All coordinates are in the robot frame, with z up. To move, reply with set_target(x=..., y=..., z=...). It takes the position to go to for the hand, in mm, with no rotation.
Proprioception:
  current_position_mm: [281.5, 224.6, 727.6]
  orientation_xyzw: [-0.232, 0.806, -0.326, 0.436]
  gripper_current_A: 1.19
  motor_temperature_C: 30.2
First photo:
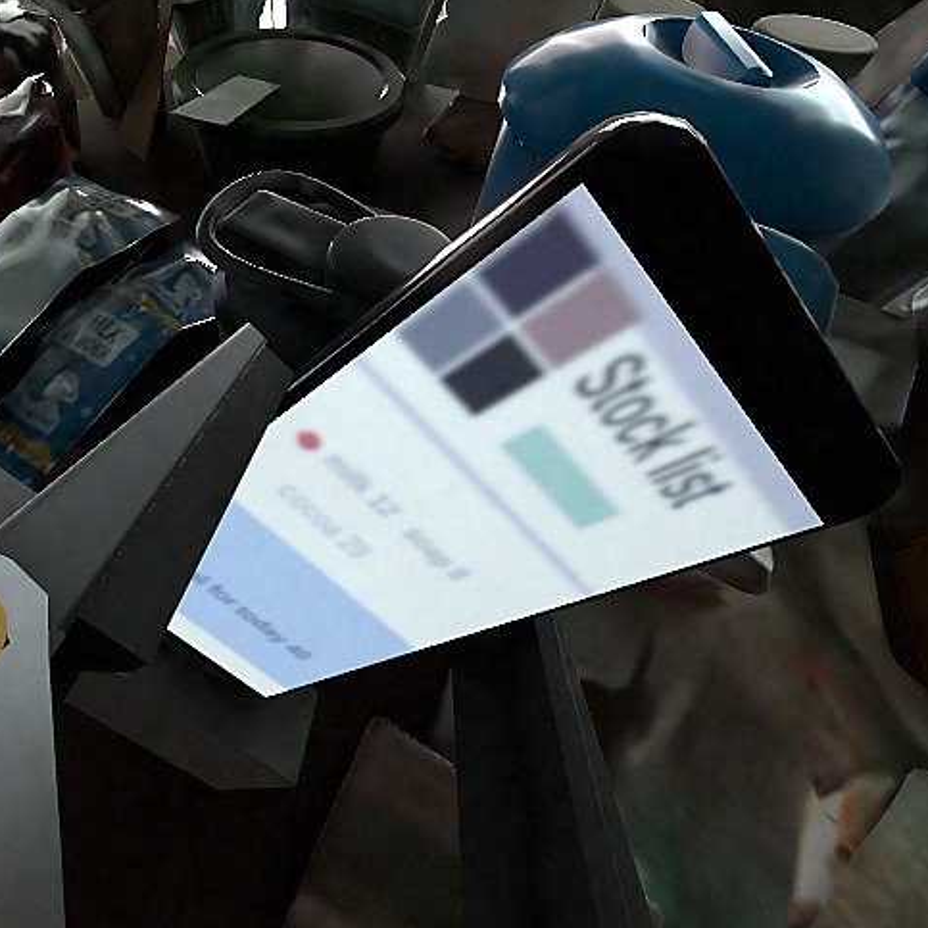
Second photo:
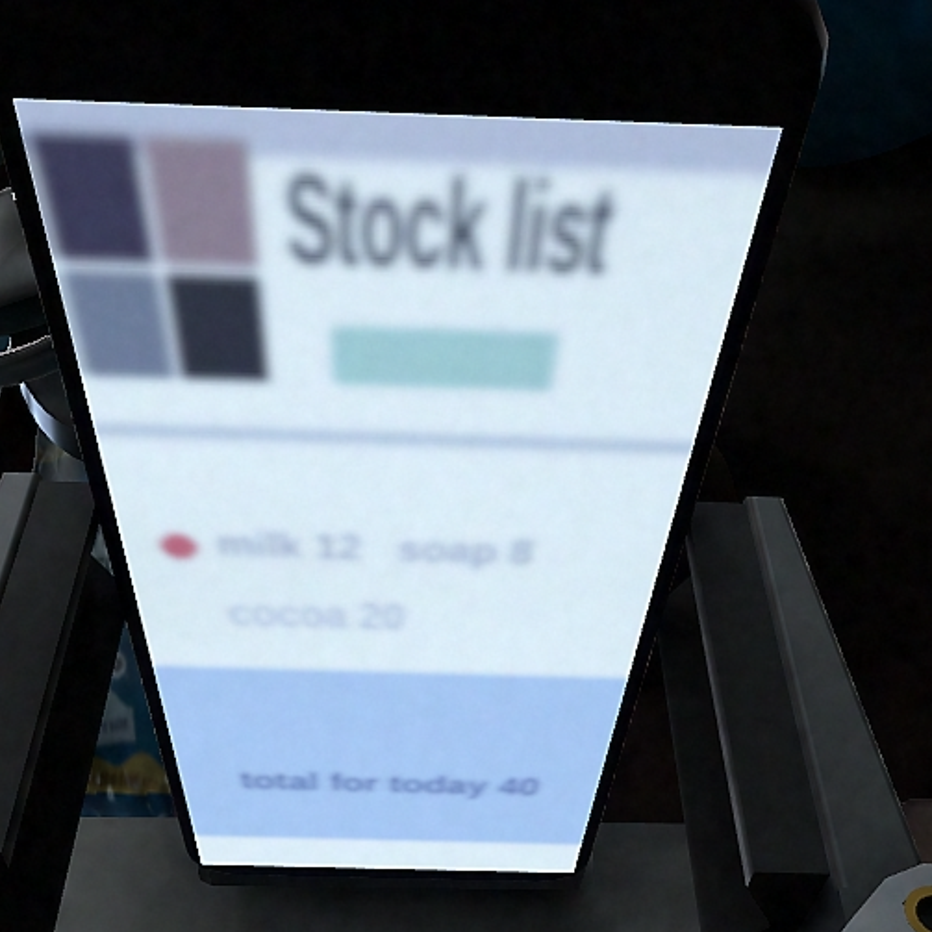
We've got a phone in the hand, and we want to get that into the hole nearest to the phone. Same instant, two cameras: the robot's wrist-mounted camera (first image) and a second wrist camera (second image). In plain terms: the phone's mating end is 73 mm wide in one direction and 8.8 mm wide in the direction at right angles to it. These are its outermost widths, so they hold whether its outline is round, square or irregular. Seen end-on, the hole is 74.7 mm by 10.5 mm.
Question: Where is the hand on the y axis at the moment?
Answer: 224.6 mm
